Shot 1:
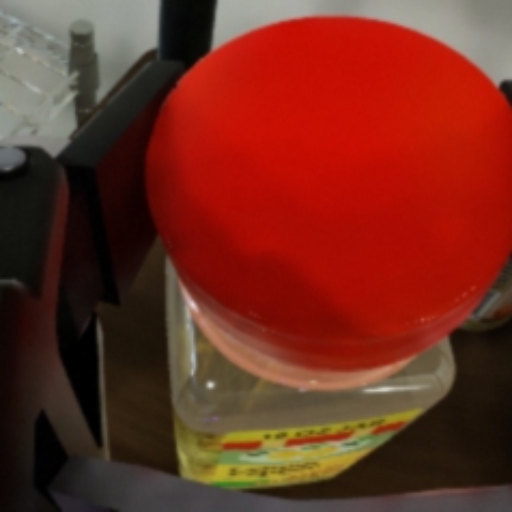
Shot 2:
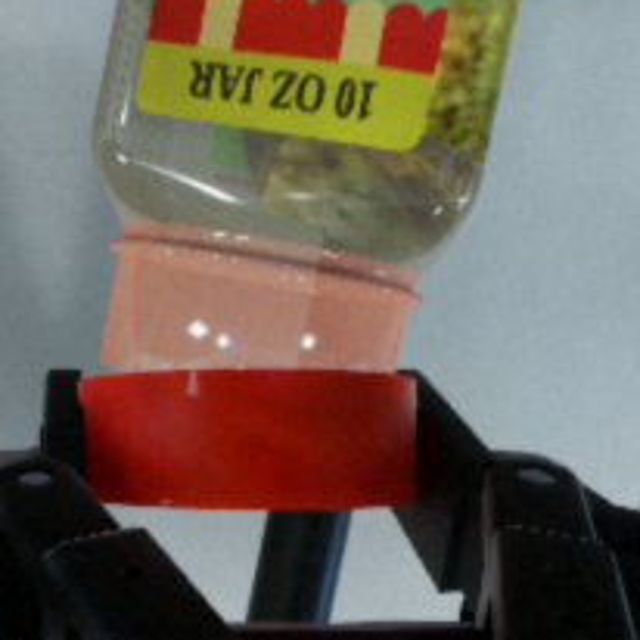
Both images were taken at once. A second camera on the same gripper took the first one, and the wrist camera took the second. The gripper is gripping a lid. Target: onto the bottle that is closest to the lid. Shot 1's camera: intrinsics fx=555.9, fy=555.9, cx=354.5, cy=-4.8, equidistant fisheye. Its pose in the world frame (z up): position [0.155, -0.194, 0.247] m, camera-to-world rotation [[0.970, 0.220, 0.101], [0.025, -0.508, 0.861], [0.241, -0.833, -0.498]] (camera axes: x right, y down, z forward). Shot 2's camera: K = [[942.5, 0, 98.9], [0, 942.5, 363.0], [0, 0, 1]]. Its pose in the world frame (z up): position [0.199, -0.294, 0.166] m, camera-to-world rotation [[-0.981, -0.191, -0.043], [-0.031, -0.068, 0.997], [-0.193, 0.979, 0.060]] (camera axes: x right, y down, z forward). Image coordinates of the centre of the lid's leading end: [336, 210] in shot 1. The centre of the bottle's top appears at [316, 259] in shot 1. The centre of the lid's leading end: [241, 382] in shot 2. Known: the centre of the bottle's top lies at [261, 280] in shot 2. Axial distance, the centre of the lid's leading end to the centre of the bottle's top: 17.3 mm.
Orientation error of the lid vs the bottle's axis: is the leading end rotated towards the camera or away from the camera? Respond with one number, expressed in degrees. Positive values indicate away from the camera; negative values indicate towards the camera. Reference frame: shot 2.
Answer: 7
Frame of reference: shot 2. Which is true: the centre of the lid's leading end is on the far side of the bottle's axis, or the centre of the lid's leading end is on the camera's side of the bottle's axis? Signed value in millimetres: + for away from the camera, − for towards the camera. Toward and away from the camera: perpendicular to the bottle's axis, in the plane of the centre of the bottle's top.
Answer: -0.6
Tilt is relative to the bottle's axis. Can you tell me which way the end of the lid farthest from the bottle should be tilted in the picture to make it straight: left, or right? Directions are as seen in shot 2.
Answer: Left
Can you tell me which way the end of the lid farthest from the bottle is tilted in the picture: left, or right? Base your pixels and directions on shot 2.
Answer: Right
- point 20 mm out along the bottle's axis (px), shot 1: [340, 198]
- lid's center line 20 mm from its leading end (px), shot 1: [340, 142]
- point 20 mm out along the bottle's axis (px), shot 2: [237, 397]
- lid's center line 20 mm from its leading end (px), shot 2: [242, 502]
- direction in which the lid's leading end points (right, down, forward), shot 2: [0.00, -1.00, 0.09]
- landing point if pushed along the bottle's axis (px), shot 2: [262, 280]
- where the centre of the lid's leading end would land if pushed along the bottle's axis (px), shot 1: [316, 262]
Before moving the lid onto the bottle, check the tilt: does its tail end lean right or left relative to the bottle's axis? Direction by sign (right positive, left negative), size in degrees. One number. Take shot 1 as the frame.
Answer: -8
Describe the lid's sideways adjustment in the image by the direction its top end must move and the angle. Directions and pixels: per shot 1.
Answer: Right, 8°
